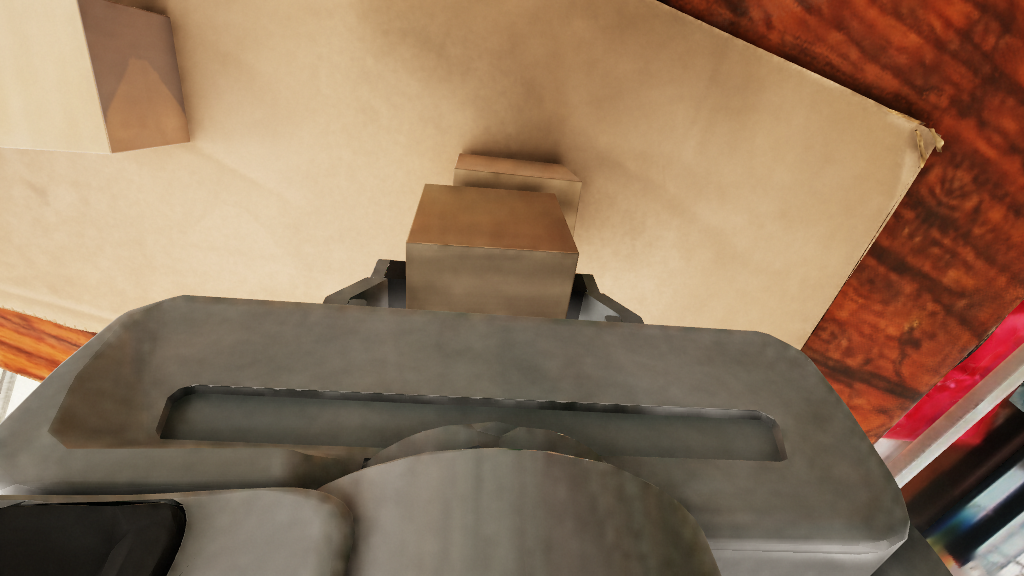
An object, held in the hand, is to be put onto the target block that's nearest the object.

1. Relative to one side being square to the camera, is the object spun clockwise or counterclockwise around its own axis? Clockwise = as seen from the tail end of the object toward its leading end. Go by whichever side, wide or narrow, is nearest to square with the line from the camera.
Clockwise
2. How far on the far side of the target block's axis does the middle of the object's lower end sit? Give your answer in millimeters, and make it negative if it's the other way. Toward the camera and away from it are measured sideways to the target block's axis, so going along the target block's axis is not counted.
2.5
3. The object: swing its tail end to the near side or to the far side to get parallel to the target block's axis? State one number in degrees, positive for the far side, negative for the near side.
-9
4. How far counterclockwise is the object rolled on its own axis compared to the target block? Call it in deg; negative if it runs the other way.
1
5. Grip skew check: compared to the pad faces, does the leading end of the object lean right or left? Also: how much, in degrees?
1° left
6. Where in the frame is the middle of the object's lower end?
(485, 247)
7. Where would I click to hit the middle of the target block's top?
(512, 235)
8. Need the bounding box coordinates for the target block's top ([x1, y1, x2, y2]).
[445, 167, 583, 296]
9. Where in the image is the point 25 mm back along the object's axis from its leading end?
(486, 273)
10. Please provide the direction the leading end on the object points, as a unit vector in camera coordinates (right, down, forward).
[-0.06, -0.51, 0.86]
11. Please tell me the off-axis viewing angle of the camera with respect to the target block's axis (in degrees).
16
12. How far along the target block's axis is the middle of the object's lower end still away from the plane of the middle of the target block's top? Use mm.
5.5 mm
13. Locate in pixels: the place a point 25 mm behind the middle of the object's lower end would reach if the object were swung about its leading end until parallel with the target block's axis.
(486, 264)
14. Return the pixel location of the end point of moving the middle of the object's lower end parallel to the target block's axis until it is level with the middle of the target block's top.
(485, 244)
